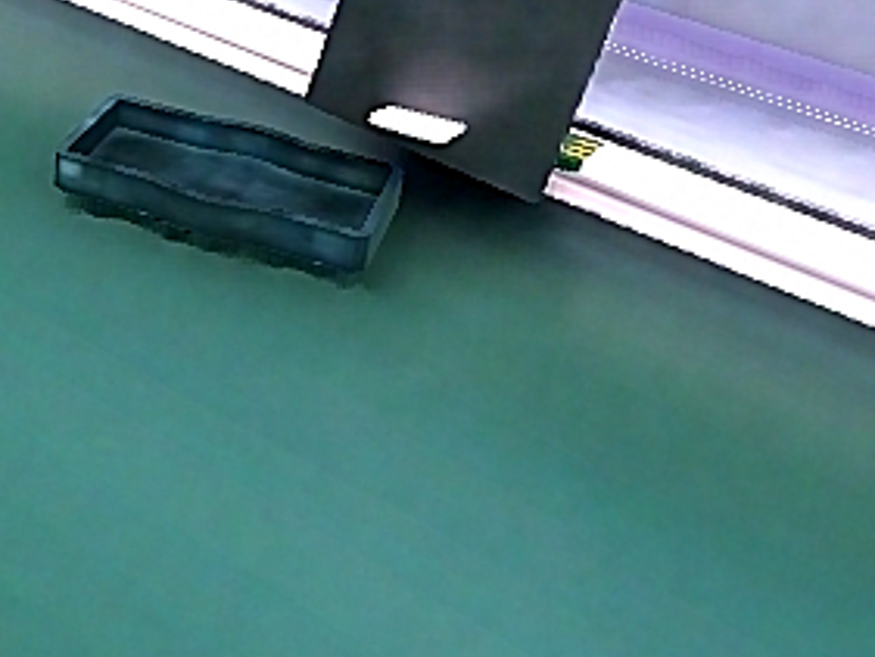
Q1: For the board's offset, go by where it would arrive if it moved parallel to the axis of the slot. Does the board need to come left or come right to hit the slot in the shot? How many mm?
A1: Left, 22.9 mm

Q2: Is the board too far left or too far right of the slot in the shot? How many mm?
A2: Right, 22.9 mm

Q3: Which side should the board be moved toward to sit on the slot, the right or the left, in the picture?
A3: left

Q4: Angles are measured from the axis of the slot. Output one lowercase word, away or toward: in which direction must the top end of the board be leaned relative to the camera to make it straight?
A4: toward

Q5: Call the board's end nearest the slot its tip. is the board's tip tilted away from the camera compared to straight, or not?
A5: no

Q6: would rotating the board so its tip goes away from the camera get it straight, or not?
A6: yes

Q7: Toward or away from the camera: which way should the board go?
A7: Toward the camera

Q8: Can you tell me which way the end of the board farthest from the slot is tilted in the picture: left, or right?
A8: Right

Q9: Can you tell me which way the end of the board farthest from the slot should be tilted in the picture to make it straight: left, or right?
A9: Left

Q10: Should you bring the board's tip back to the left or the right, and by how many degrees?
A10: The right, 3°
